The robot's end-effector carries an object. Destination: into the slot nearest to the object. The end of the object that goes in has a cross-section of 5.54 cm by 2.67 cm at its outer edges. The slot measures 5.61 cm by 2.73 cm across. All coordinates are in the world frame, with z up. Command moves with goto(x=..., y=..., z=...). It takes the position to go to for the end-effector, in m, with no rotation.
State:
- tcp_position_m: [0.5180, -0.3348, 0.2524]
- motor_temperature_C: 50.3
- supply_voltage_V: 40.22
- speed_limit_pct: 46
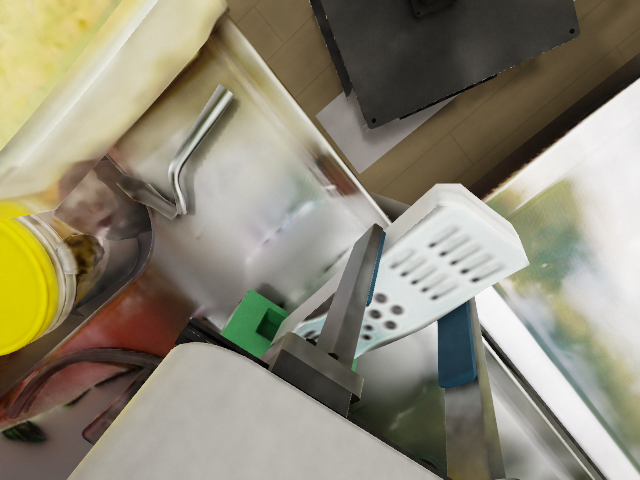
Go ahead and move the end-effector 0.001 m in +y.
goto(x=0.5180, y=-0.3338, z=0.2524)
